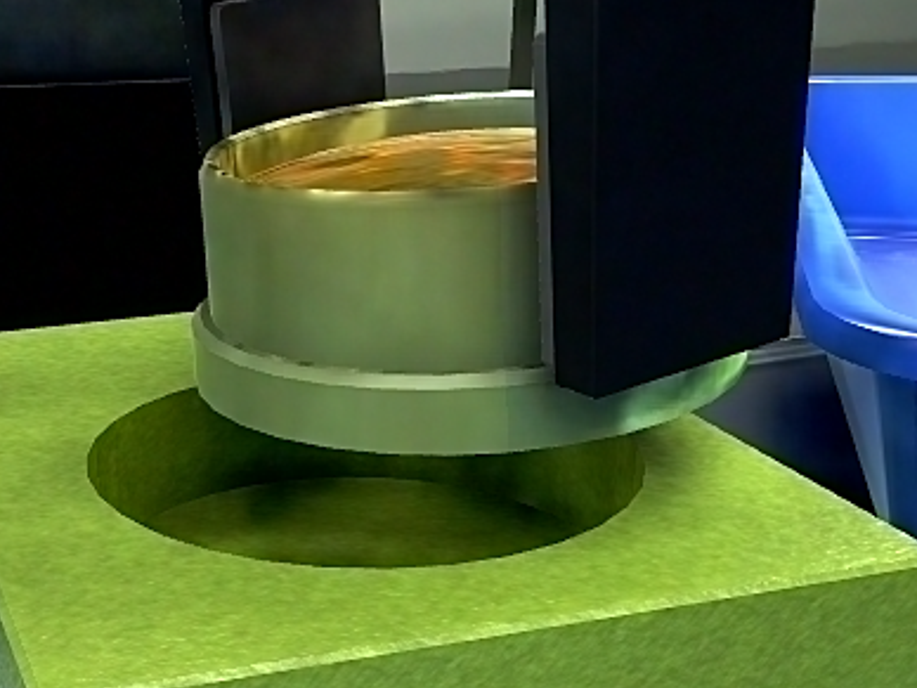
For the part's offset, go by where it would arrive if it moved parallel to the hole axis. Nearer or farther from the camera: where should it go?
nearer
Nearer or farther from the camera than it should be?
farther
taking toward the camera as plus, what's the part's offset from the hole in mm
-10 mm
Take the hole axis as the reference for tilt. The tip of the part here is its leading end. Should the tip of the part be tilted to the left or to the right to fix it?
The tip should be tilted to the left.
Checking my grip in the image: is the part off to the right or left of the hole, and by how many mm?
Right, 13 mm
